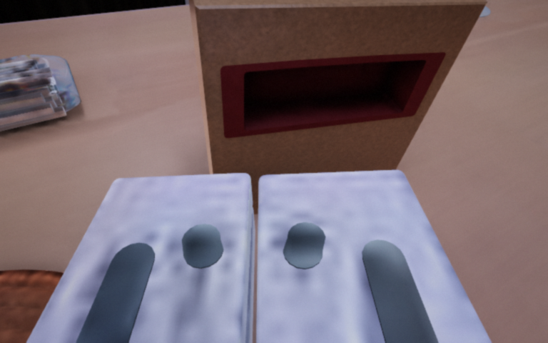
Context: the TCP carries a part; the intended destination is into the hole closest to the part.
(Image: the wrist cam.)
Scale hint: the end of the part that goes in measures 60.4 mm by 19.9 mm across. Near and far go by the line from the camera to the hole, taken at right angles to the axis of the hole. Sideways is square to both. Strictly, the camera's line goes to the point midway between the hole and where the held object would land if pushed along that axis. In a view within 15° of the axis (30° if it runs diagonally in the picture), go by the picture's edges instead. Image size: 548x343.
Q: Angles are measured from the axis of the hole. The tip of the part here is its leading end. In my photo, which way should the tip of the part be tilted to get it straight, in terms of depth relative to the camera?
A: Toward the camera
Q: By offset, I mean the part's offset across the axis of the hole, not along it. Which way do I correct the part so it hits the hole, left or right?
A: right
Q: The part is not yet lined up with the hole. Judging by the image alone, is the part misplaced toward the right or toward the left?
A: Toward the left
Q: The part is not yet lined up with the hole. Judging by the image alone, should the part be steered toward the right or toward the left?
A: Toward the right
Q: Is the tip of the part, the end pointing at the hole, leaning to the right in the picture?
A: Yes
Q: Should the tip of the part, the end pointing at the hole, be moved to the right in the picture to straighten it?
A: No
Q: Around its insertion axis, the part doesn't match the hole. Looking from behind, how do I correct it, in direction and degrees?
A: Clockwise by 4°
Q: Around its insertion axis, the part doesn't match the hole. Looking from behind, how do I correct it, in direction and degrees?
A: Clockwise by 4°
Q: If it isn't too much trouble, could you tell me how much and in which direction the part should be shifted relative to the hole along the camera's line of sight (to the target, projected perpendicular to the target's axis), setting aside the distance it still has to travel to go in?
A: 15.3 mm away from the camera
